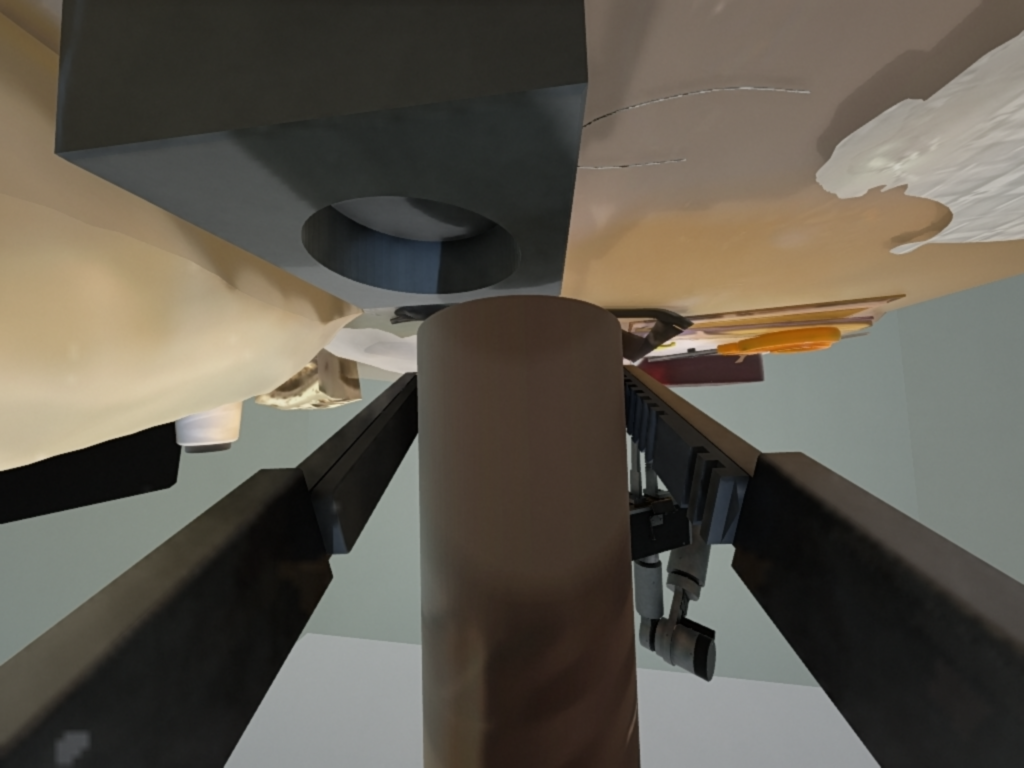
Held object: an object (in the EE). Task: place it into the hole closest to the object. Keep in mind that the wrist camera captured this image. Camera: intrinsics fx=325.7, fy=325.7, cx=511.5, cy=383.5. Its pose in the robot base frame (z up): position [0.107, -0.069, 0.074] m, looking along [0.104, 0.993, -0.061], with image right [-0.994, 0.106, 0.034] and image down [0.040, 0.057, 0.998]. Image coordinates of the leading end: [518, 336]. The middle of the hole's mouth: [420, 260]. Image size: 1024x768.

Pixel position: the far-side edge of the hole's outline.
[432, 294]
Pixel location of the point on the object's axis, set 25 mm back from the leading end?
[521, 423]
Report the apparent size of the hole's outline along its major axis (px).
220
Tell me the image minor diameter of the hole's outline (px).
95
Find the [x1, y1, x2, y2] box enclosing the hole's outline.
[301, 196, 521, 294]
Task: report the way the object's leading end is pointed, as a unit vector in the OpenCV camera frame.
[-0.03, -0.98, 0.18]
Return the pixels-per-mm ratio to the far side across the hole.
1.6
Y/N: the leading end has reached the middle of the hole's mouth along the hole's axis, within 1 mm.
no
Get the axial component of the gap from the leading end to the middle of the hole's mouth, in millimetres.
22.7
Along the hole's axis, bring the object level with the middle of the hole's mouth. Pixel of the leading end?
[515, 259]
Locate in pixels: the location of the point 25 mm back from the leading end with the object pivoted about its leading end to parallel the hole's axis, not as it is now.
[521, 423]
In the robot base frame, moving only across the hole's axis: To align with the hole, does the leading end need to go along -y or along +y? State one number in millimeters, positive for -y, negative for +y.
4.6
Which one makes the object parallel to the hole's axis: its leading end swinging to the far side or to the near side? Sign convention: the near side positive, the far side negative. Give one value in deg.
7
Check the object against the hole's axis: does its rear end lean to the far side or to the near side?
near side
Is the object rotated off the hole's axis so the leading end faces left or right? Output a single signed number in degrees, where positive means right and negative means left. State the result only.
1
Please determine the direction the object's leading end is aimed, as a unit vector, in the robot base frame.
[0.01, 0.12, -0.99]
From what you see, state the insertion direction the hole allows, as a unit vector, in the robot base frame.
[0.00, 0.00, -1.00]
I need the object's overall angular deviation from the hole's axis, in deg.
7
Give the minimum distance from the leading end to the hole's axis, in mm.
27.4
